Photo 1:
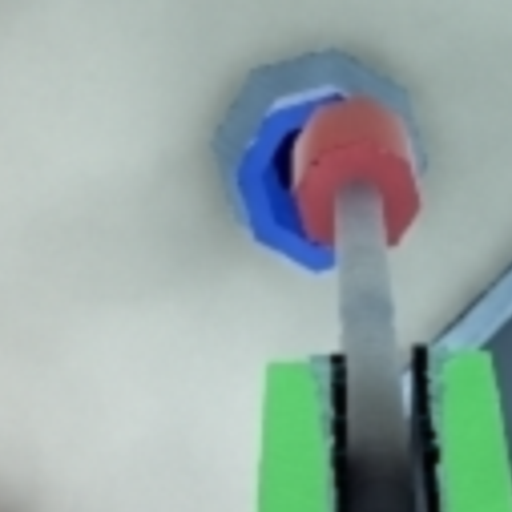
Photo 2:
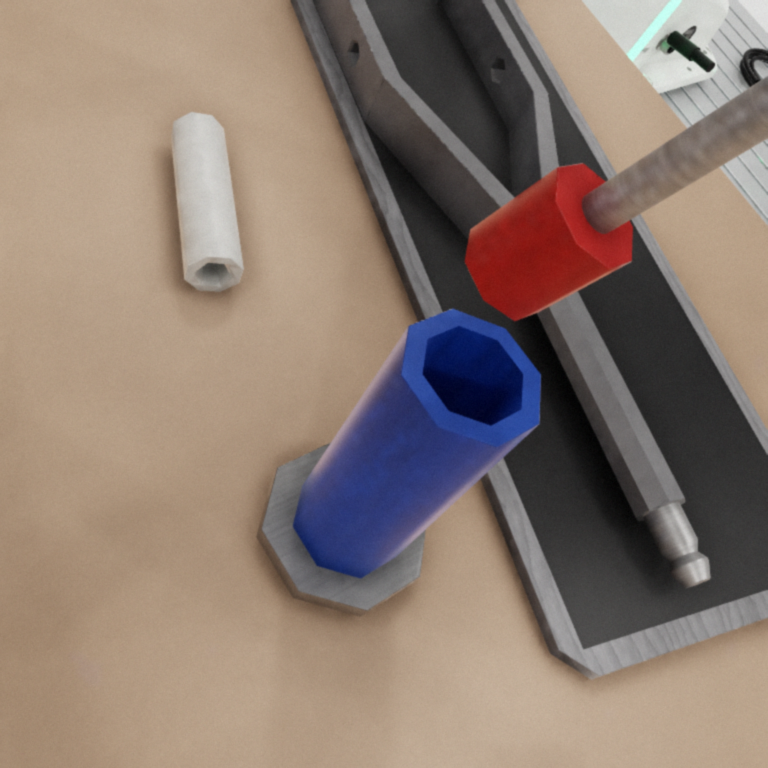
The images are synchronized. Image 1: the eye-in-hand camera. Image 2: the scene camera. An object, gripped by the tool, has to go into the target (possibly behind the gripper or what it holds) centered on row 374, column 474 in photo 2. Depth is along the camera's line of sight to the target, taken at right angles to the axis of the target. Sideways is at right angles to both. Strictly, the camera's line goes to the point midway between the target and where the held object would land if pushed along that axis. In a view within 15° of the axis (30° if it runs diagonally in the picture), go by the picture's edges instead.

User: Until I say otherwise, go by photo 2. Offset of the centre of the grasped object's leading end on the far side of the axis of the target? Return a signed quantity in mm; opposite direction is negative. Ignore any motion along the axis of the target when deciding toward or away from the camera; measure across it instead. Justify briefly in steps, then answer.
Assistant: Leading end at (503, 272), target at (474, 374)
Gap along the axis ≈ 22.6 mm
Pushed straight in, it lands at (450, 342)
Its miss has a component of 9.8 px farther from the camera
Scale that way ≈ 3.63 px/mm
Offset = 9.8 / 3.63 = 2.7 mm
Answer: 2.7
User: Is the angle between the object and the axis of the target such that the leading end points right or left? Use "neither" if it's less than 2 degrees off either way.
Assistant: Left
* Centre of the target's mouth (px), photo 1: (327, 183)
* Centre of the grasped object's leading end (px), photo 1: (354, 150)
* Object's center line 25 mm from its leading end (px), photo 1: (358, 210)
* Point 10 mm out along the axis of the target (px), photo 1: (328, 188)
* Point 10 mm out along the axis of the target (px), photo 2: (498, 346)
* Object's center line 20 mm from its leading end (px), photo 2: (591, 217)
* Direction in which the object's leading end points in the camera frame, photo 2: [-0.59, 0.33, 0.74]
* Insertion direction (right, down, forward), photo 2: [-0.36, 0.51, 0.78]
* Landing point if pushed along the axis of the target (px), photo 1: (349, 142)
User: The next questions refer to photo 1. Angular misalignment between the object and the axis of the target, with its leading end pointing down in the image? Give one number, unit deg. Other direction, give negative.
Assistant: -17
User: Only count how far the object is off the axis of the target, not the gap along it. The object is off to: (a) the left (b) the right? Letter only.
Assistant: b
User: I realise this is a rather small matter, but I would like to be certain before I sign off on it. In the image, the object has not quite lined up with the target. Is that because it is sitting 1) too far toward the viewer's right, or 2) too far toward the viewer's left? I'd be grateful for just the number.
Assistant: 1
